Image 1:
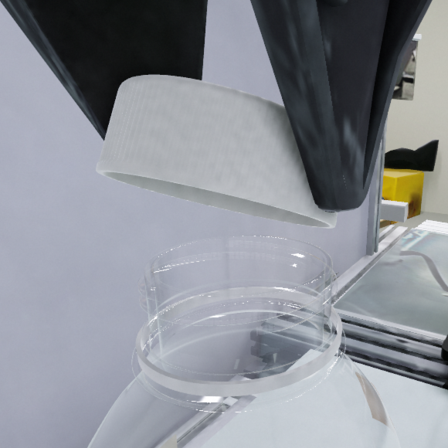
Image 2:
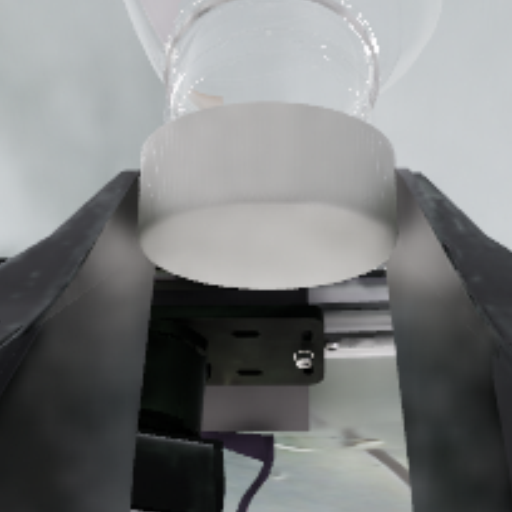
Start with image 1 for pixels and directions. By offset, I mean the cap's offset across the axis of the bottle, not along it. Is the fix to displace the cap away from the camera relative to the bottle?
Yes
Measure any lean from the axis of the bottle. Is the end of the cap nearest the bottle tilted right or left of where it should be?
left
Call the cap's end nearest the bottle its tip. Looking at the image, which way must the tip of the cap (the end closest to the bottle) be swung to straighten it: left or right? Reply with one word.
right
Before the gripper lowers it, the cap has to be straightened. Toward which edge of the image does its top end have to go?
Left
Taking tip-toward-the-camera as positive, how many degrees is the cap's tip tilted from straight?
17 degrees
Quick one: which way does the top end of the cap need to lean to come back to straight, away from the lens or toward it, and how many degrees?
Toward the lens, 17°
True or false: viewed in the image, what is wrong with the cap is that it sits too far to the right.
False
